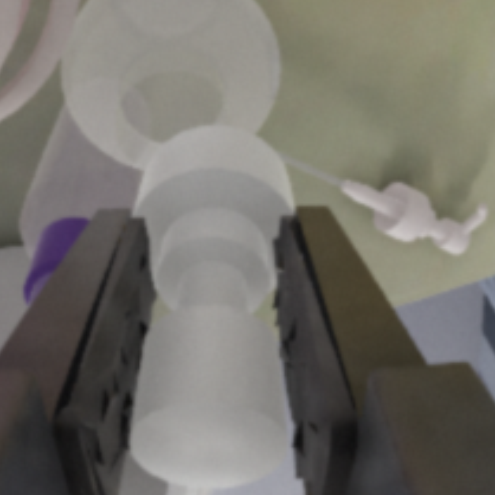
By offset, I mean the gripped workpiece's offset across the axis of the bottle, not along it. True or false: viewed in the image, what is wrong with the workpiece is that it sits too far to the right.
True
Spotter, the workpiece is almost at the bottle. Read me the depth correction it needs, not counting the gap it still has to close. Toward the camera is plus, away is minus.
+12 mm
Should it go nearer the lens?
Yes
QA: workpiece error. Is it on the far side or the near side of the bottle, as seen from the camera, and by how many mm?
Far side, 12 mm
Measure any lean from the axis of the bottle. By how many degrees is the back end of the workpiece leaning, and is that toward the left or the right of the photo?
7°, toward the left.
